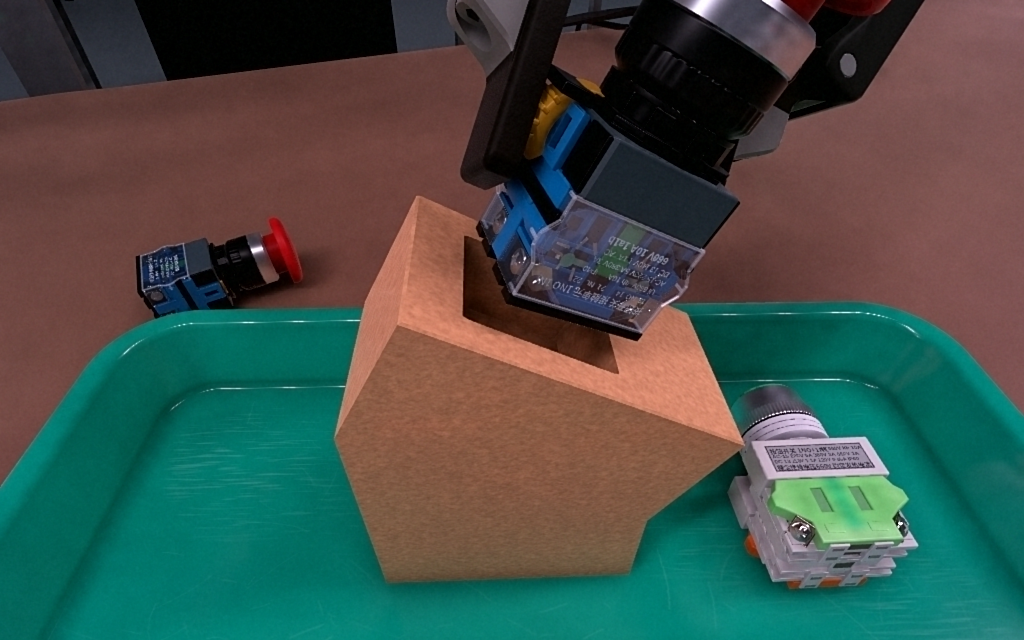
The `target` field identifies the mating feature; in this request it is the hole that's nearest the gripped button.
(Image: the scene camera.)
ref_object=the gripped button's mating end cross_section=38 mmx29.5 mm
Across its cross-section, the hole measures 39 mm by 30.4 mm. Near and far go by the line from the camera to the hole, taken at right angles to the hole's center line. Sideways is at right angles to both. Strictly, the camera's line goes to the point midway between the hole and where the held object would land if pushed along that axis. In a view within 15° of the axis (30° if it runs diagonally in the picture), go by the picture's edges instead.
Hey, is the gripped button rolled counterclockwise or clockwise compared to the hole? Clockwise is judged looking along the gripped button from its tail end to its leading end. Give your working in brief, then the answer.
Across its leading end, its midline runs from [488, 262] to [612, 302]
Matched to the hole, that would run from [486, 255] to [616, 310]
So it's rolled about 10° counterclockwise
Answer: counterclockwise
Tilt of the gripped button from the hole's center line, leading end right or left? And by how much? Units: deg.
right, 3°
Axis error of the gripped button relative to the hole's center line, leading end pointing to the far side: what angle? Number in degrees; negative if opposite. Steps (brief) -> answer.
If it were straight, the gripped button would be seen about 61° from end-on
It's seen about 67° from end-on
Its tail end leans 67 - 61 = 6° to the far side, so its leading end points to the near side
Answer: -6
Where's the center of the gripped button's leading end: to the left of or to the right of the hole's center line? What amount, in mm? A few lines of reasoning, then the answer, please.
Leading end at [554, 284], hole at [539, 302]
Gap along the axis ≈ 6.2 mm
Pushed straight in, it lands at [540, 303]
Its miss has a component of 1.3 px right
Scale that way ≈ 4.32 px/mm
Offset = 1.3 / 4.32 = 0.3 mm
Answer: right, 0.3 mm
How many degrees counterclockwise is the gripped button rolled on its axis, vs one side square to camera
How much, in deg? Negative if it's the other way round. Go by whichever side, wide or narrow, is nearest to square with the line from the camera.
35
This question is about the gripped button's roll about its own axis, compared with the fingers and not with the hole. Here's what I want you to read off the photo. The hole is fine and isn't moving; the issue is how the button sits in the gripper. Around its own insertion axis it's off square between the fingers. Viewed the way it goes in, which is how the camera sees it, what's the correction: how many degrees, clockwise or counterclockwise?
8 degrees clockwise
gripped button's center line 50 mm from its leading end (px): [693, 73]
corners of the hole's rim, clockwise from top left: [464, 234], [597, 291], [620, 375], [462, 317]
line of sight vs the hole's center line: 59°
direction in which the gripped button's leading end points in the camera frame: [-0.47, 0.74, 0.47]
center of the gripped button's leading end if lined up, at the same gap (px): [553, 283]
